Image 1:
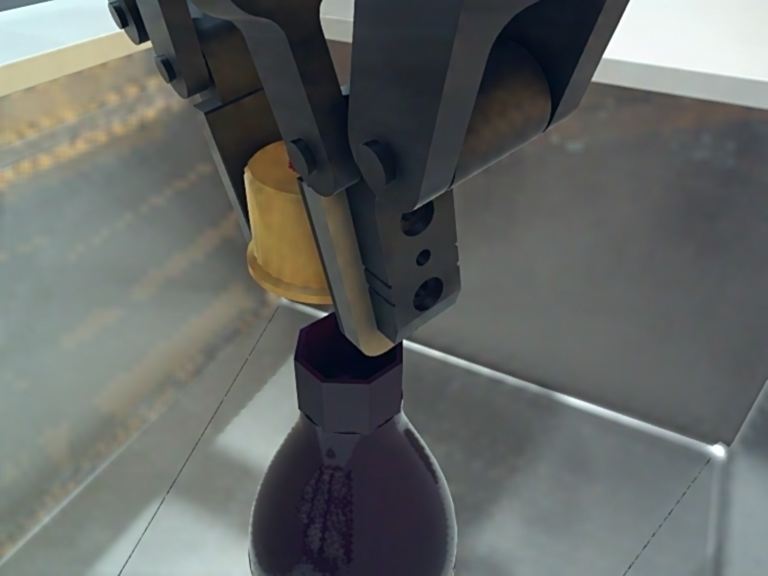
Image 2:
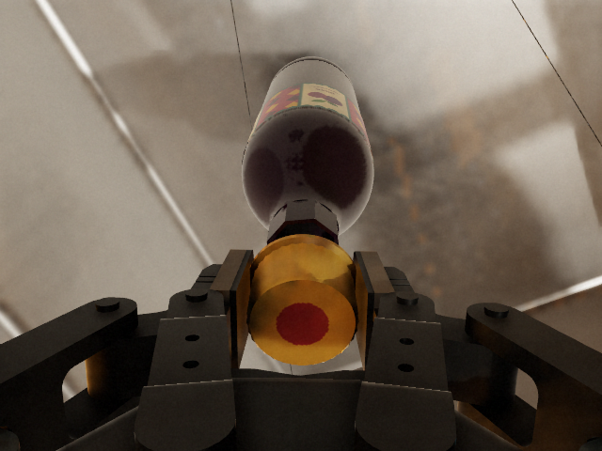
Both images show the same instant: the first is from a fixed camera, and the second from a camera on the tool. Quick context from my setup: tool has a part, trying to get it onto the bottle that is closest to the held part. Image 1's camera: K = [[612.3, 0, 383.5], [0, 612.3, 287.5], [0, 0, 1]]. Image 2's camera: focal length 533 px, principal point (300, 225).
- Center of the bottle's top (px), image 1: (349, 345)
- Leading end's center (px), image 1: (331, 255)
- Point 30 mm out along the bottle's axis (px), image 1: (347, 233)
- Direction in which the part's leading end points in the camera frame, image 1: [-0.01, 0.82, 0.57]
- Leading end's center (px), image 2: (302, 283)
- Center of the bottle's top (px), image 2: (303, 251)
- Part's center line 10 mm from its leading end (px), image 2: (302, 302)
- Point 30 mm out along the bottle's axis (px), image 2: (301, 301)
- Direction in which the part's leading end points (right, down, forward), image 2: [0.01, -0.45, 0.89]
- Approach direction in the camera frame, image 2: [0.03, -0.44, 0.90]
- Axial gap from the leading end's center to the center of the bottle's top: 0.0259 m
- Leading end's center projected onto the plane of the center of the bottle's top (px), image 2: (304, 241)
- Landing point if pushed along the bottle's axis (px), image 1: (335, 350)
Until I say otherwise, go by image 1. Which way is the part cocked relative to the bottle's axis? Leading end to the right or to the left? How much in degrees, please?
0 degrees
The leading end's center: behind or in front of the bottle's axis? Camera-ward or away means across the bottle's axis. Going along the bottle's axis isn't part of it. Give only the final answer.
In front
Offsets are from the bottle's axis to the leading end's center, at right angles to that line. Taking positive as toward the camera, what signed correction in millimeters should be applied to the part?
-1.7 mm
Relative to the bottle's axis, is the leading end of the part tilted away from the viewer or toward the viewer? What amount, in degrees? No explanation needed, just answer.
2 degrees toward
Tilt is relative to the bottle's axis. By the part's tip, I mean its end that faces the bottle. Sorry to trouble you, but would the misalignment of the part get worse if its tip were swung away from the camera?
No
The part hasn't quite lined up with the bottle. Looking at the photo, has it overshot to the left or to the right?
It has overshot to the left.
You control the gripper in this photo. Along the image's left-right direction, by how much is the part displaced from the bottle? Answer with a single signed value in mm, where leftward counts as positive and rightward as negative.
+3.3 mm
